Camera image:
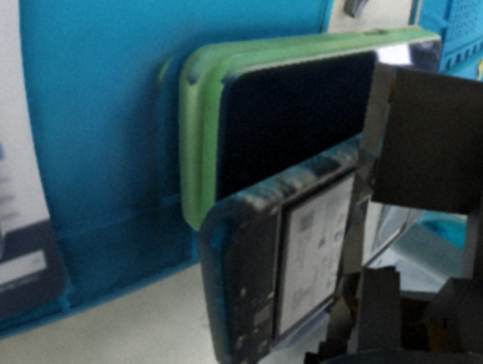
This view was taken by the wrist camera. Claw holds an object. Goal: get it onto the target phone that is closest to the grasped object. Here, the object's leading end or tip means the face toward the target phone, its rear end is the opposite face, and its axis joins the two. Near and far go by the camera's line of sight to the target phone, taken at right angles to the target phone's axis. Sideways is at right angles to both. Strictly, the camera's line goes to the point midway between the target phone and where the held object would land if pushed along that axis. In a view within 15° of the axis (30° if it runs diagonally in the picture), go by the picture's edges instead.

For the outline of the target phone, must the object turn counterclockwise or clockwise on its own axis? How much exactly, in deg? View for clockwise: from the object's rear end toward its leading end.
Clockwise, 1°

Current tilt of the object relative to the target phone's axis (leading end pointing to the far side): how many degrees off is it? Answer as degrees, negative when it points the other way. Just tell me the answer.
-1

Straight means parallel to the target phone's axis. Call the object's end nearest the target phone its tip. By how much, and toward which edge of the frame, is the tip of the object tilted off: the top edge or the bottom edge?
2° toward the bottom edge

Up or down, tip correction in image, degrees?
Up 2°

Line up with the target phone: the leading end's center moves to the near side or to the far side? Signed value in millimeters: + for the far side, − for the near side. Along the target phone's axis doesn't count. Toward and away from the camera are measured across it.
16.6

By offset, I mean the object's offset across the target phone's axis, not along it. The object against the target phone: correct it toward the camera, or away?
away
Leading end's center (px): (366, 197)
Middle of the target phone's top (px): (357, 121)
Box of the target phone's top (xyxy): [220, 37, 442, 241]
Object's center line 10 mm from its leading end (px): (387, 207)

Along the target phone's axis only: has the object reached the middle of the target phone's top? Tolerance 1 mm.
No
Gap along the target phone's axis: 30.1 mm
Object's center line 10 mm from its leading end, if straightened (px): (386, 208)
